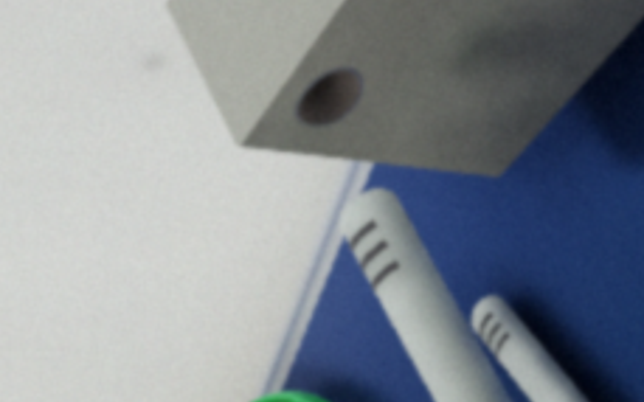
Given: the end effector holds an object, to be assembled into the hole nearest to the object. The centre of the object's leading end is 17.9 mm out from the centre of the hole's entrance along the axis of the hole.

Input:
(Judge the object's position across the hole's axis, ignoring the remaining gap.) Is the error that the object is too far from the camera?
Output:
No
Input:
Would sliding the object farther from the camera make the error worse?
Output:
No
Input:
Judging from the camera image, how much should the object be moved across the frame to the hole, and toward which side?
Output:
2 mm toward the right
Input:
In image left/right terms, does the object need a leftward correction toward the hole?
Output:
No
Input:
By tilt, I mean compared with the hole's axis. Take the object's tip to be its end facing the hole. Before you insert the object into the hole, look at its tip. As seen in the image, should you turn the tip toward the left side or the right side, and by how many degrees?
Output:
The right side, 2 degrees
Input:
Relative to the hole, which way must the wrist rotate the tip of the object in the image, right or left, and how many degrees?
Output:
Right, 2 degrees
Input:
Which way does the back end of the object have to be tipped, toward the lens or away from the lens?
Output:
Toward the lens
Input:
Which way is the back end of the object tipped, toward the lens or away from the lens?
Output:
Away from the lens
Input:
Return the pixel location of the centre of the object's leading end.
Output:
(363, 203)
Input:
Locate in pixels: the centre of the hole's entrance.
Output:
(330, 98)
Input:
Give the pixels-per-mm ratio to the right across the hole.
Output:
8.2
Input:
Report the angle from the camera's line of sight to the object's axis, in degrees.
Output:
66°
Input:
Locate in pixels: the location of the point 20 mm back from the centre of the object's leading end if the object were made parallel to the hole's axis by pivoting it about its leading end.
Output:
(442, 347)
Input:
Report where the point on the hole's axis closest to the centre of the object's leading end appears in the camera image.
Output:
(393, 212)
